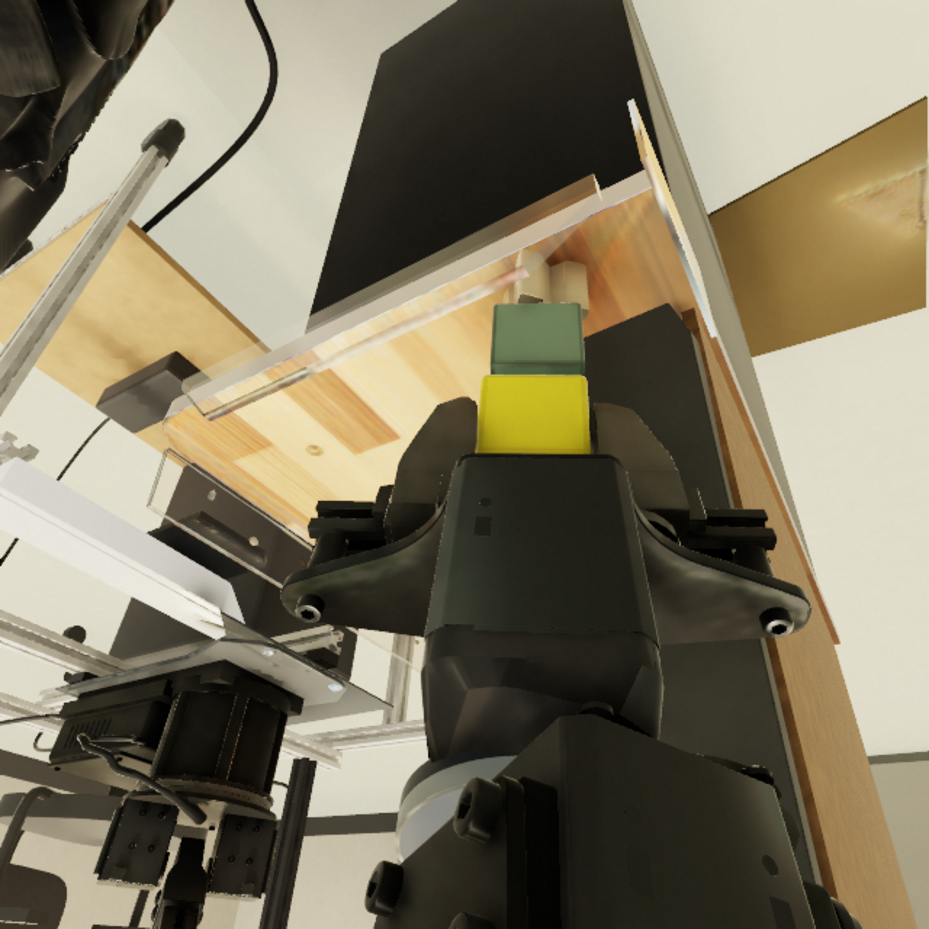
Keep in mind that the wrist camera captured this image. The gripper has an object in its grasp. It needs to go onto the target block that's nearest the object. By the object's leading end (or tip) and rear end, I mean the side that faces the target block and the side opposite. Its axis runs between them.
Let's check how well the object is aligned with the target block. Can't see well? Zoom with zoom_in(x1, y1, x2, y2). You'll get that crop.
zoom_in(410, 360, 620, 570)
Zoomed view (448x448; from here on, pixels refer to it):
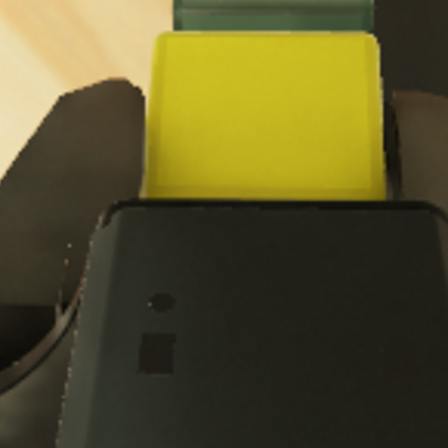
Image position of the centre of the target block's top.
x=270, y=80
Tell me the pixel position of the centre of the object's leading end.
x=259, y=177
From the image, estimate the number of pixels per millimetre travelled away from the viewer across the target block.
4.6
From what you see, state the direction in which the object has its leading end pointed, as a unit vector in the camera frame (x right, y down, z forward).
[0.07, -0.79, 0.62]
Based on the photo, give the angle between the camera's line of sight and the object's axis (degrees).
50°
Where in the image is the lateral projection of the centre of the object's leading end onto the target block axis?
x=271, y=174
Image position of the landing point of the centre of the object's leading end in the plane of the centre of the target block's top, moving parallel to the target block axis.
x=259, y=83
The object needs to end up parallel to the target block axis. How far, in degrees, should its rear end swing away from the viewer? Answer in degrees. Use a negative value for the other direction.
0
